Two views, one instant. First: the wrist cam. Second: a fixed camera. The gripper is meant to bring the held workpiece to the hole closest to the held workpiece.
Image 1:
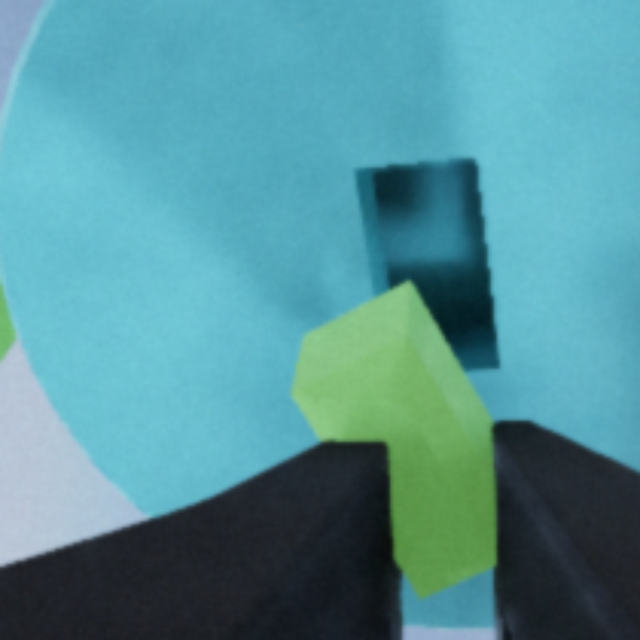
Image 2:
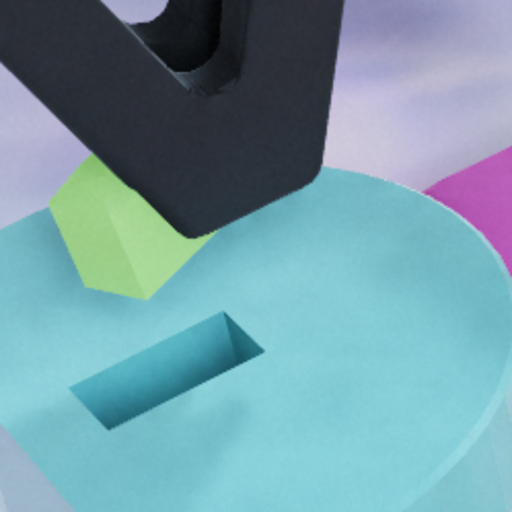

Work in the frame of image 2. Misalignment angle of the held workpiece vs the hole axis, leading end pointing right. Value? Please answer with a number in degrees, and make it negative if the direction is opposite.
7

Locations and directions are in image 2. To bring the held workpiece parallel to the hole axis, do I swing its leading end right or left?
left

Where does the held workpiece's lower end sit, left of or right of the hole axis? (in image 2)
right

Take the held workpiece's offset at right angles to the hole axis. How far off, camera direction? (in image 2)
1.0 mm too far from the camera.

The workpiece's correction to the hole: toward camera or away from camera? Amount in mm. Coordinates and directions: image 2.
Toward camera, 1.0 mm.

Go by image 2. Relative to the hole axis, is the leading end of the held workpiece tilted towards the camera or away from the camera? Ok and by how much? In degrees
towards, 3°

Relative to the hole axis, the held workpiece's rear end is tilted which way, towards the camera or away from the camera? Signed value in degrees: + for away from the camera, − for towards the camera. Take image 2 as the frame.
3

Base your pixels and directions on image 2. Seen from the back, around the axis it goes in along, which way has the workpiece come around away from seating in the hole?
Counterclockwise

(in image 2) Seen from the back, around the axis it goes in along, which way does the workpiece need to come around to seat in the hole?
Clockwise
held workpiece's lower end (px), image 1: [416, 407]
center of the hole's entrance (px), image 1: [429, 271]
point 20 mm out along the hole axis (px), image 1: [400, 411]
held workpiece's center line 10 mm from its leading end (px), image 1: [413, 475]
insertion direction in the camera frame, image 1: [0.17, -0.50, 0.85]
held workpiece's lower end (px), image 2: [171, 239]
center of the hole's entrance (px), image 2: [166, 369]
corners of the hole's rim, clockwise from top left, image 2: [67, 388], [223, 310], [266, 351], [108, 431]
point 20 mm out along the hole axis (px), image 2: [118, 196]
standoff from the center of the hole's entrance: 13.2 mm
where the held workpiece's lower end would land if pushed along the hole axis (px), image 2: [202, 353]
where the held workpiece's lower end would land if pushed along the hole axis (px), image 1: [433, 317]

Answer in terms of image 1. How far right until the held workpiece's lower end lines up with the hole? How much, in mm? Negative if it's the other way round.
-0.9

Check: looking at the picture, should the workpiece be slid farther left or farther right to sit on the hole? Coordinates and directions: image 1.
Farther left
